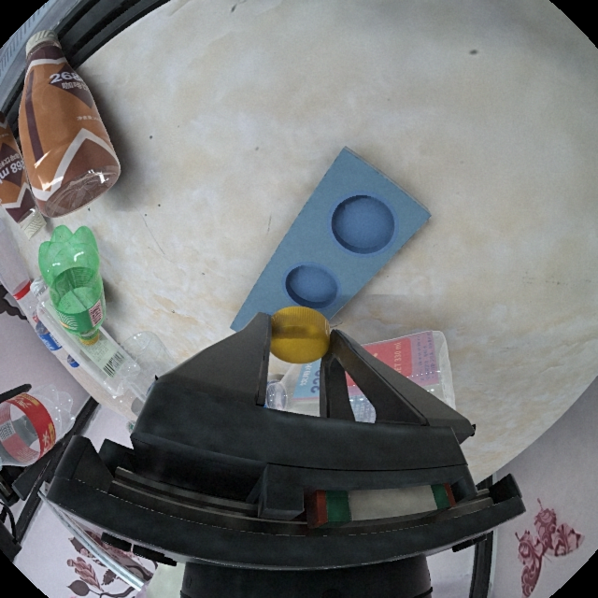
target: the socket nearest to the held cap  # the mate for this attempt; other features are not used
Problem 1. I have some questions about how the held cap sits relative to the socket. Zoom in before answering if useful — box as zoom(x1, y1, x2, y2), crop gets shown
zoom(230, 220, 370, 360)
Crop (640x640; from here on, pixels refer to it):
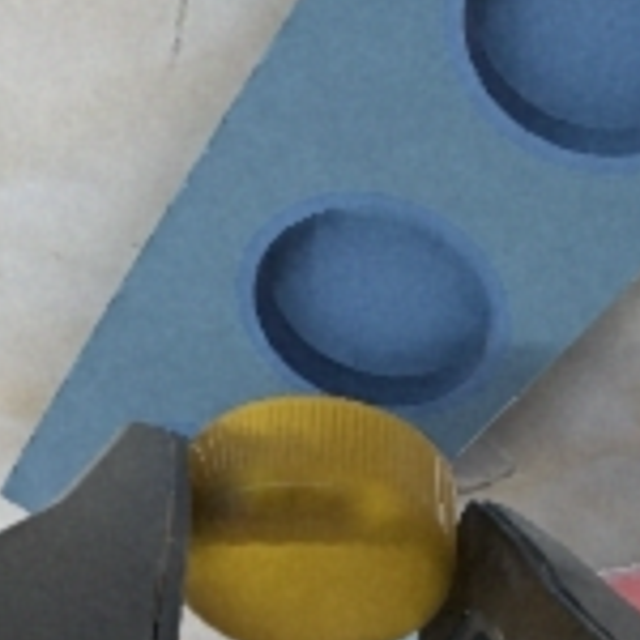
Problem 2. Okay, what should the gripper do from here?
Tilt the held cap's tail end 11 degrees to the left, pivoting on its leading end. Move the held cap 1.3 mm to the left and 2.5 mm away from the viewer. Then guide it straight in.
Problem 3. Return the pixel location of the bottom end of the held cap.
x=314, y=499
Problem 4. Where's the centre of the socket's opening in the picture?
x=370, y=313
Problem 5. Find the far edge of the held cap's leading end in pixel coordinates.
x=283, y=585
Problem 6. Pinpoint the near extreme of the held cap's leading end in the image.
x=351, y=398
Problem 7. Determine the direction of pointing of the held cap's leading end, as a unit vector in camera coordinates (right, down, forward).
[0.06, -0.64, 0.76]
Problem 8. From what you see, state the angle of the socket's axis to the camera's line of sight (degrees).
38
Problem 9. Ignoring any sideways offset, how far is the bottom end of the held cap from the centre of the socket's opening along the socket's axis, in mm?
36.4 mm
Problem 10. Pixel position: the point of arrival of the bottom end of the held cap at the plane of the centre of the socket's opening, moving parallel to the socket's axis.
x=385, y=301
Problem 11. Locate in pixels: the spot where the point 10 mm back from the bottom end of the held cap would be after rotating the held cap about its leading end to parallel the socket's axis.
x=290, y=568
